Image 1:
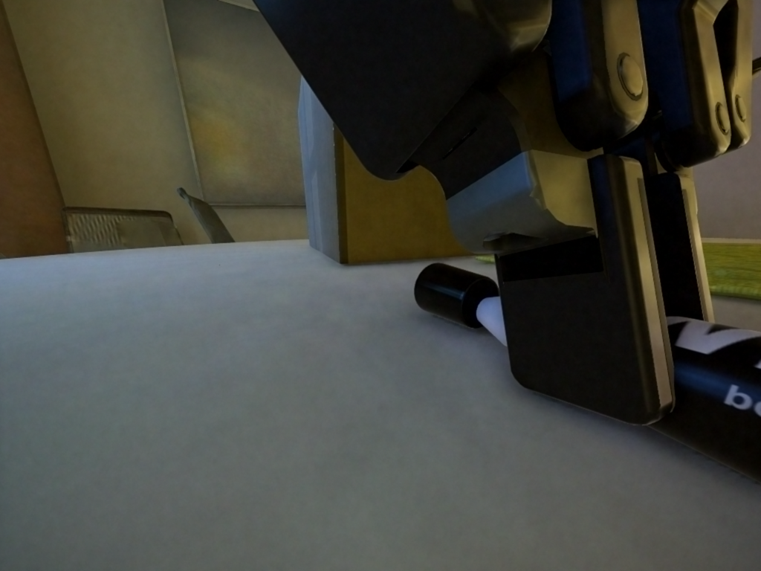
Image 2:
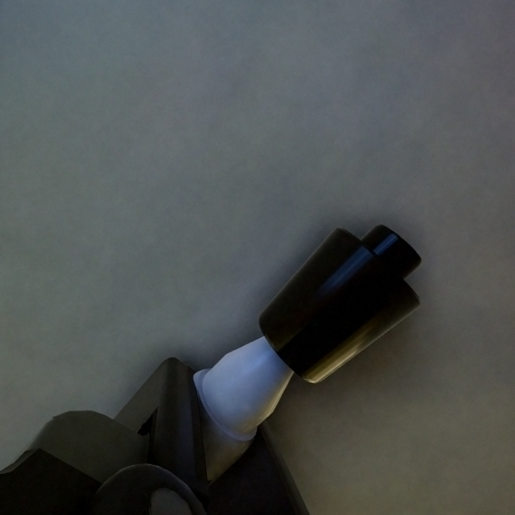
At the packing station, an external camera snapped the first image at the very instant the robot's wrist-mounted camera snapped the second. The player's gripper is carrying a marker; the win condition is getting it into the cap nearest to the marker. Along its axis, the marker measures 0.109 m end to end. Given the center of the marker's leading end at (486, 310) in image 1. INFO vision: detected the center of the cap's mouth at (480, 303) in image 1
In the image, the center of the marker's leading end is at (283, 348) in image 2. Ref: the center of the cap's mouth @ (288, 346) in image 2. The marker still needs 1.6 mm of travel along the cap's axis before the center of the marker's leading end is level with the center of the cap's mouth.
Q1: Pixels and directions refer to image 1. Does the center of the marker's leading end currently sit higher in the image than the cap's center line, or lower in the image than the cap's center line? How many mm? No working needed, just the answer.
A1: 1 mm lower
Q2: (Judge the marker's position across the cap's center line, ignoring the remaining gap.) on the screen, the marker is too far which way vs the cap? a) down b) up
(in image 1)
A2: a
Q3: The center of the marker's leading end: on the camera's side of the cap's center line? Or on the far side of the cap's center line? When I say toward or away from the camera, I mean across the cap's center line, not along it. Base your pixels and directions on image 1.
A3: Far side
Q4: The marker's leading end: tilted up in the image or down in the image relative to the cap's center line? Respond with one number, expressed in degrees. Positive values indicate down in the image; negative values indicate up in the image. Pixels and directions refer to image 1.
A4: 1
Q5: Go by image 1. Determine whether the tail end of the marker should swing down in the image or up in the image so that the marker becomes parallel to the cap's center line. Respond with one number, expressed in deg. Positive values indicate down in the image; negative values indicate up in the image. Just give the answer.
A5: 1
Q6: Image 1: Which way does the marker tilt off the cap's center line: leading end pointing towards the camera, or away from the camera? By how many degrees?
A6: 0 degrees
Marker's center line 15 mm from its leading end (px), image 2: (232, 397)
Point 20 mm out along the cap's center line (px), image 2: (218, 411)
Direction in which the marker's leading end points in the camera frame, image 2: [0.69, -0.71, -0.14]
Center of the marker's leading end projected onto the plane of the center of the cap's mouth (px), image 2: (289, 343)
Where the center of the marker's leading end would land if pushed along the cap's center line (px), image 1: (482, 308)
